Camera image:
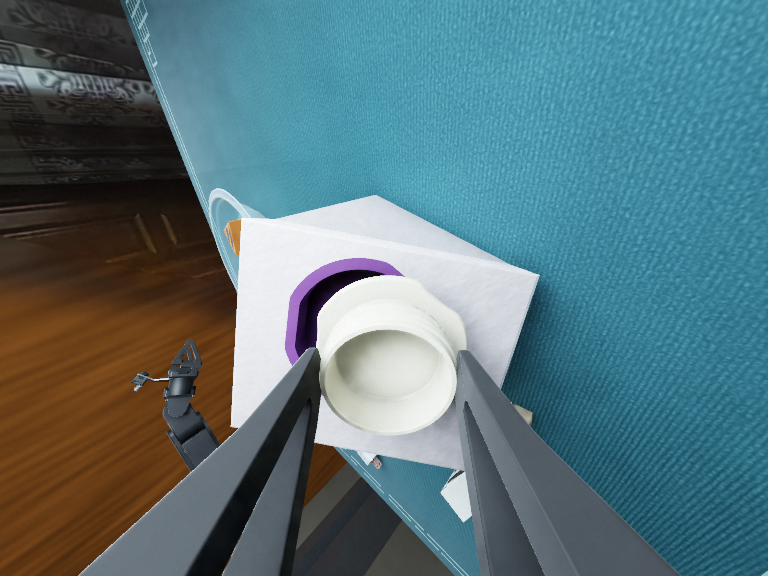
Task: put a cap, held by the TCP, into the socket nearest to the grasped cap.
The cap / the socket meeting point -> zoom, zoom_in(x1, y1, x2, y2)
zoom_in(230, 150, 600, 520)
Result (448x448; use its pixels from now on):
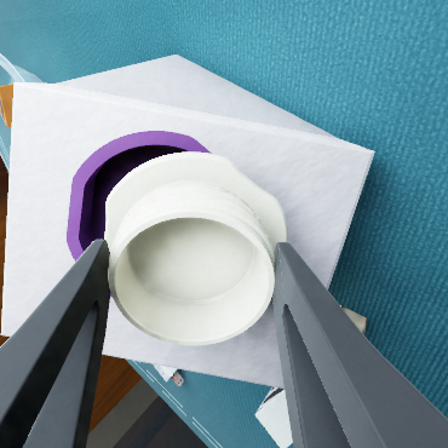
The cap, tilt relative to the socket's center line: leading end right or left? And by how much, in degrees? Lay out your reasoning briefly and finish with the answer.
Leading end at (192, 239)
20 mm back along its center line: (191, 279)
If it were straight, that would be at (190, 271)
The difference has a component of 2.4 px right
At about 3.56 px/mm, that's 2.4 / 3.56 = 0.7 mm
Its rear end leans asin(0.7 / 20) = 2° that way, so its leading end points left
=> 2° left
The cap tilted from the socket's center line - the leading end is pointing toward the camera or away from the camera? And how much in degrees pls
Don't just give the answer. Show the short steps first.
Leading end at (192, 239)
20 mm back along its center line: (191, 279)
If it were straight, that would be at (190, 271)
The difference has a component of 7.4 px away from the camera
At about 3.16 px/mm, that's 7.4 / 3.16 = 2.3 mm
Its rear end leans asin(2.3 / 20) = 7° that way, so its leading end points toward the camera
=> 7° toward
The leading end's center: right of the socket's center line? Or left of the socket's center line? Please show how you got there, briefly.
Leading end at (192, 239), socket at (158, 227)
Gap along the axis ≈ 16.0 mm
Pushed straight in, it lands at (193, 220)
Its miss has a component of 32.6 px right
Scale that way ≈ 2.55 px/mm
Offset = 32.6 / 2.55 = 12.8 mm
=> right
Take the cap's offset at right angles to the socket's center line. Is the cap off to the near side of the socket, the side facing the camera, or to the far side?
near
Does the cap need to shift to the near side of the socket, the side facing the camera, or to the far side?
far
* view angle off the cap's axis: 33°
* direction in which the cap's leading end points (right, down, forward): [0.03, -0.35, 0.94]
